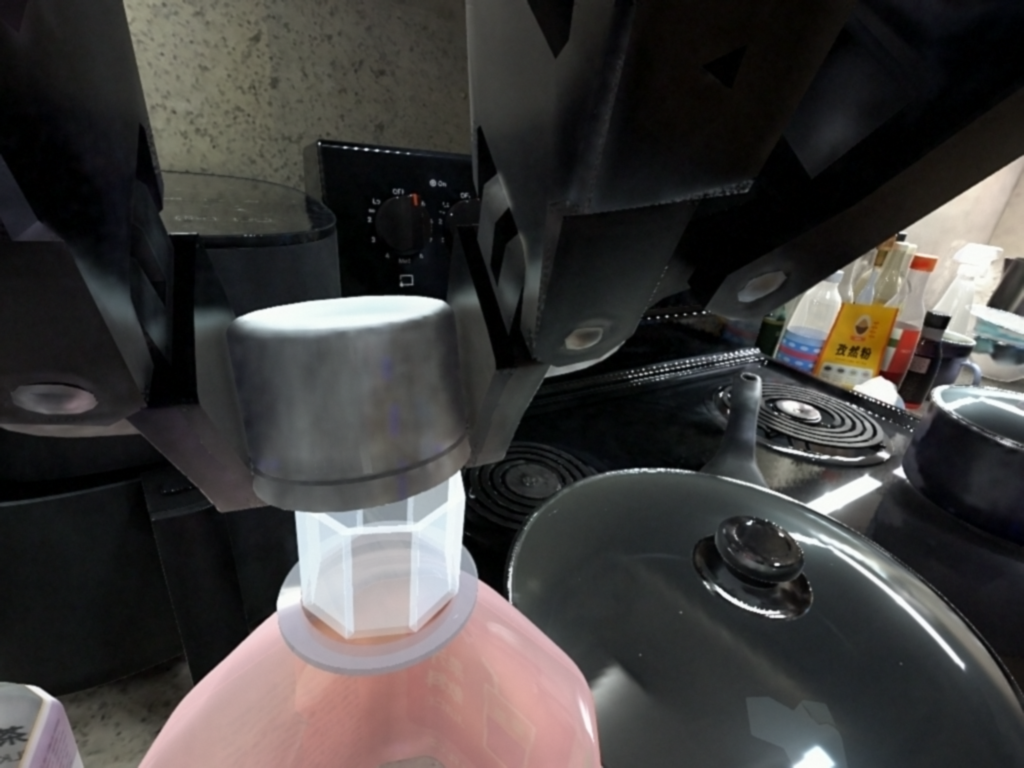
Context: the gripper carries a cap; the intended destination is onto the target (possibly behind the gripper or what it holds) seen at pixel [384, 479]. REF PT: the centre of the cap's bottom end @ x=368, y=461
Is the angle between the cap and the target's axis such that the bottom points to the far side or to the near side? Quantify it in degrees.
8 deg to the near side

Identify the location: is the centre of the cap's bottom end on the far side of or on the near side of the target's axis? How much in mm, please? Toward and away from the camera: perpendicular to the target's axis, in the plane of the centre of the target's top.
0.5 mm to the near side

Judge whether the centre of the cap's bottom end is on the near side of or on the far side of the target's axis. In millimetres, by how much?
0.5 mm to the near side
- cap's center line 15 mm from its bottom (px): x=354, y=366
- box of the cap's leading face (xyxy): [254, 422, 470, 518]
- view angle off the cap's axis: 66 deg
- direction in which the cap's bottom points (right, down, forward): [0.05, 0.95, 0.30]
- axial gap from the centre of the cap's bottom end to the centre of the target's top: 3.9 mm
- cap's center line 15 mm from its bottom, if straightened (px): x=366, y=371
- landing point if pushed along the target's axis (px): x=368, y=482
